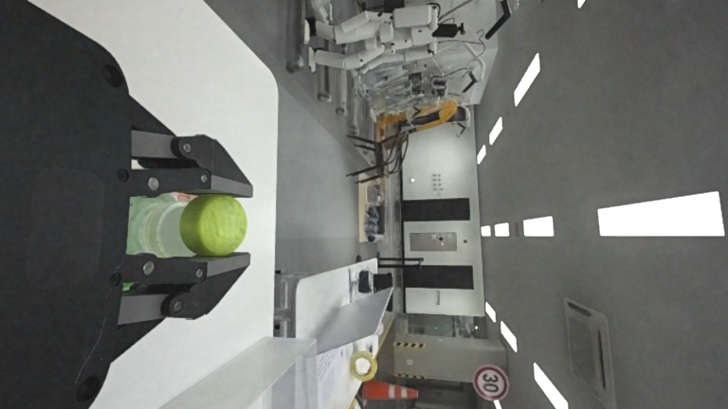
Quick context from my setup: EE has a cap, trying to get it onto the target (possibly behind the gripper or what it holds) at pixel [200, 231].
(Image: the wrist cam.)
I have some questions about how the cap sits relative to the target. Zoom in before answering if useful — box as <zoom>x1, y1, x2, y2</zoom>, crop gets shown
<zoom>140, 160, 270, 290</zoom>
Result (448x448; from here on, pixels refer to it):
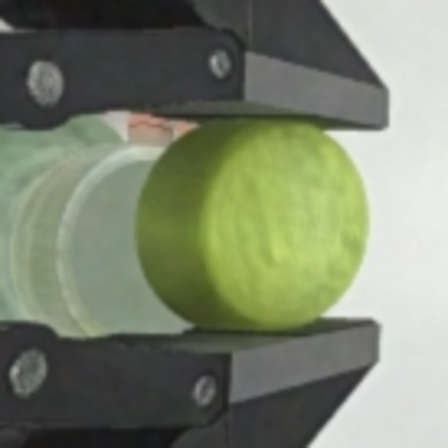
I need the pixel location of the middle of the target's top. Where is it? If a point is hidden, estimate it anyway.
(208, 248)
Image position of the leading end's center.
(236, 224)
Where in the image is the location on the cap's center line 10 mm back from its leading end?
(287, 223)
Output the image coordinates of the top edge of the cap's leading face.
(239, 118)
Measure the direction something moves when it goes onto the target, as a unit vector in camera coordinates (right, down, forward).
[-0.98, 0.04, 0.22]
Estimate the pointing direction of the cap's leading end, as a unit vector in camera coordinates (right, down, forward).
[-0.92, 0.03, 0.38]
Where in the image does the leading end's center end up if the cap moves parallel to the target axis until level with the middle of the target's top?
(219, 224)
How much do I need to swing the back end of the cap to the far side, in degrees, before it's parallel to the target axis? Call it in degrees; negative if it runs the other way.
+10.1
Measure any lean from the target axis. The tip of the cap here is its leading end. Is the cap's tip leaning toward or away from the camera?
It's leaning away from the camera.
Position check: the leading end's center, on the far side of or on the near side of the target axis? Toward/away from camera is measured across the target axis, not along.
Far side
